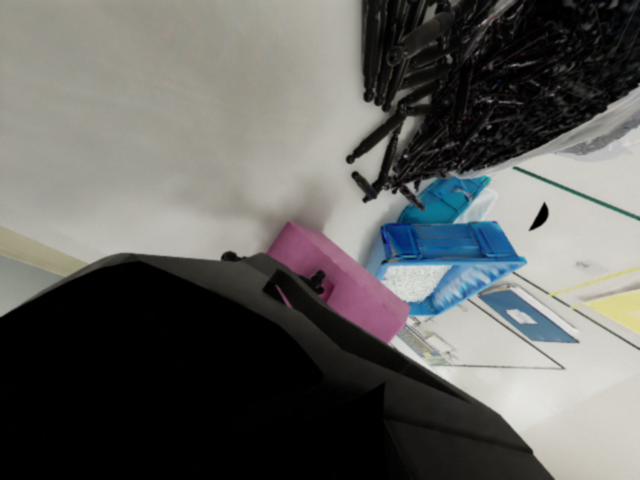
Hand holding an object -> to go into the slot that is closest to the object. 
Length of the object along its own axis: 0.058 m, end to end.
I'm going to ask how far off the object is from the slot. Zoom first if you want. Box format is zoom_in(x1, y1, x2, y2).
zoom_in(220, 230, 420, 430)
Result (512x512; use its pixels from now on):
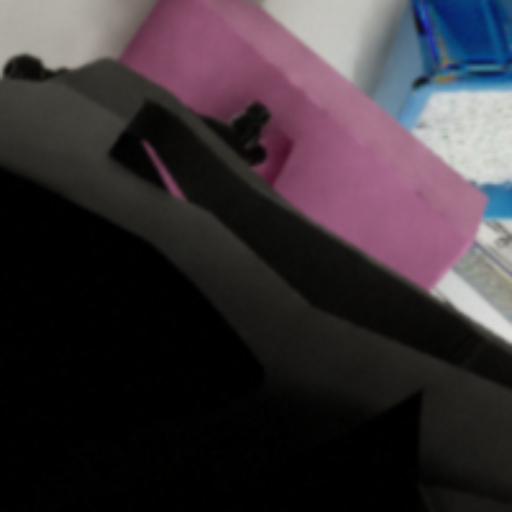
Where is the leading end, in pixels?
(258, 155)
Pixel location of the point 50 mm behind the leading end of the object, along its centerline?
(57, 86)
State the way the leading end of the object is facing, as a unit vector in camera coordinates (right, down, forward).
[0.62, 0.38, 0.68]
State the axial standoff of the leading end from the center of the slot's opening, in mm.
2.1 mm
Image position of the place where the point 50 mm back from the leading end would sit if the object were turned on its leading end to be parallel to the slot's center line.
(95, 190)
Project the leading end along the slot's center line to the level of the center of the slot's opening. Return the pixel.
(262, 154)
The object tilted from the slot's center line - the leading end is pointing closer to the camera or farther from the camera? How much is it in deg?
Closer, 9°
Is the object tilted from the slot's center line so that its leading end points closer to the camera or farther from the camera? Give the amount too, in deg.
Closer, 9°
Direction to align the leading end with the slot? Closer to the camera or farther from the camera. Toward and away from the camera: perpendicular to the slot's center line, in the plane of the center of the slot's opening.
Farther
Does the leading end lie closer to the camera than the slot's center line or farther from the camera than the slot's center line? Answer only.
Closer
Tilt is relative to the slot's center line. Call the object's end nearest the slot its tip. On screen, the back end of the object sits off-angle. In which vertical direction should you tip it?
Down
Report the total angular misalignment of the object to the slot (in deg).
21°
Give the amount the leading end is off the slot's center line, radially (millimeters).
4.2 mm
